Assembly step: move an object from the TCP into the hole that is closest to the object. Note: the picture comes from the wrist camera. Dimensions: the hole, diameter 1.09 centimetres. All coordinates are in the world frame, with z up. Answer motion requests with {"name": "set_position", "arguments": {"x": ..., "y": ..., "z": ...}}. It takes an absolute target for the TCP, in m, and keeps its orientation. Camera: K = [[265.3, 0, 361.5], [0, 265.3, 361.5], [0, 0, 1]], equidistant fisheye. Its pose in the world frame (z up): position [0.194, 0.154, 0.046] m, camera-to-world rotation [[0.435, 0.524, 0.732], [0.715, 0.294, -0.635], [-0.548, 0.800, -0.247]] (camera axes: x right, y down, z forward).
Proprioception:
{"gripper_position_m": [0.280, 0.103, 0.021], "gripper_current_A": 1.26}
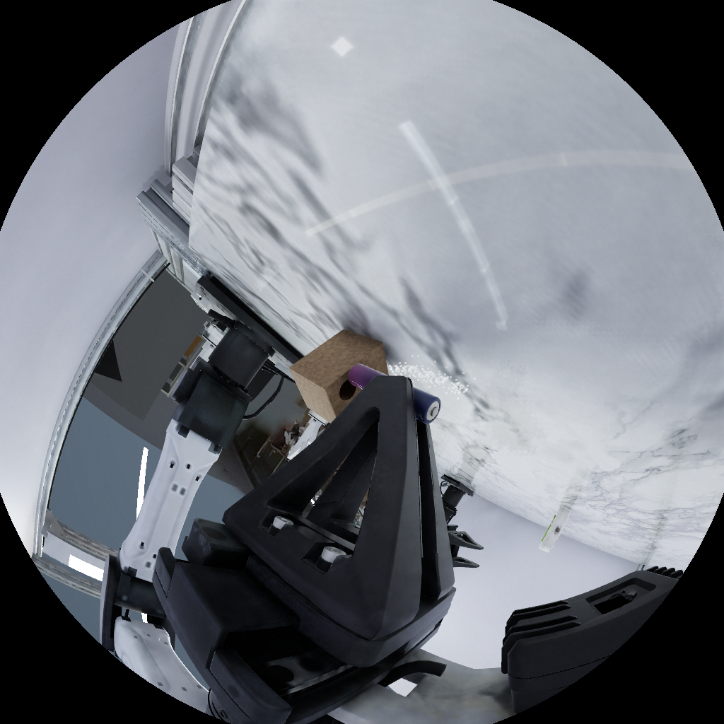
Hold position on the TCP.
{"name": "set_position", "arguments": {"x": 0.280, "y": 0.103, "z": 0.021}}
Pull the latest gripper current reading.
1.26 A
